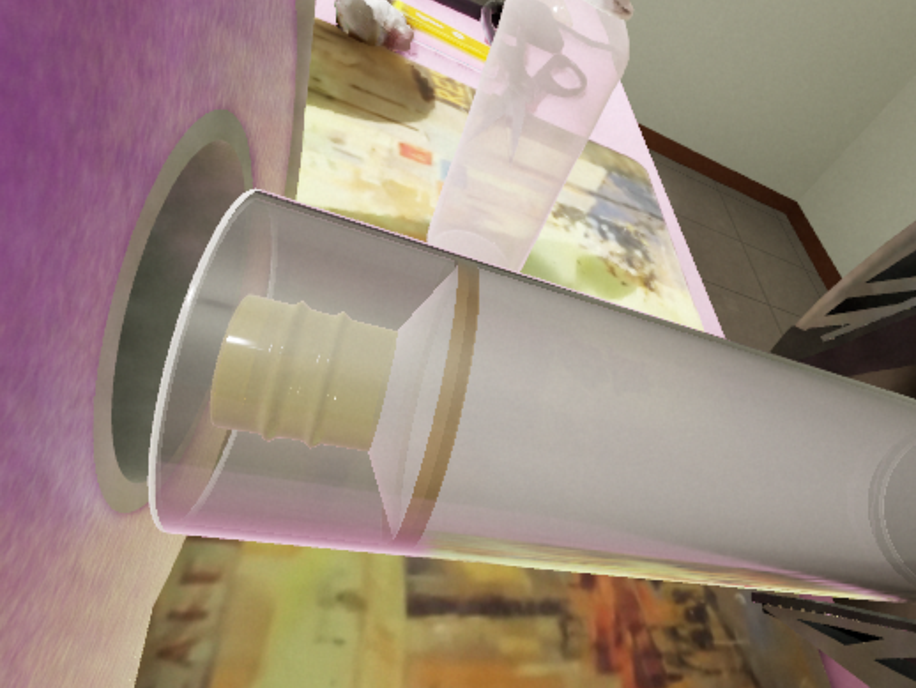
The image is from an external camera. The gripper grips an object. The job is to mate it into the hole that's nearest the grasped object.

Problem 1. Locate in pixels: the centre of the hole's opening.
(194, 313)

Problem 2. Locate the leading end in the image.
(224, 357)

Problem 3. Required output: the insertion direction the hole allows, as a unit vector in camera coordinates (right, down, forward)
[-0.89, -0.22, -0.39]

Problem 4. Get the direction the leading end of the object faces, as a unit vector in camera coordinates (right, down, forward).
[-0.90, -0.22, -0.37]

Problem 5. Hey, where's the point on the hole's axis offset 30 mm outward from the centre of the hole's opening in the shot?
(427, 367)

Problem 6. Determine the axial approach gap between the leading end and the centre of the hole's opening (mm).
5.1 mm

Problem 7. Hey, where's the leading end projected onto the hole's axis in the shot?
(239, 324)

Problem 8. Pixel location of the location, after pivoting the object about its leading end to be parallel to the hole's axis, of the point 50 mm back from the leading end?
(579, 431)

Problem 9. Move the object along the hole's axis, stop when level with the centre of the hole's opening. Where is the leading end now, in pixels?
(175, 347)

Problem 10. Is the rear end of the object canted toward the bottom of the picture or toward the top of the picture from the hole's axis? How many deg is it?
0.0°

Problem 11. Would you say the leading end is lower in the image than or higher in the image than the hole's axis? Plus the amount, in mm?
lower, 4.6 mm

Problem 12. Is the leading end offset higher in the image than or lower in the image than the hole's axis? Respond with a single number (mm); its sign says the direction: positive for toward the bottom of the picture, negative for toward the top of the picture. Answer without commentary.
4.6

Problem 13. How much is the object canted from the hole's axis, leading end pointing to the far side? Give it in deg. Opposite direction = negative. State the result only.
1.4

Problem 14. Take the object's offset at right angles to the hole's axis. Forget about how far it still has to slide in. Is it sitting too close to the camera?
Yes
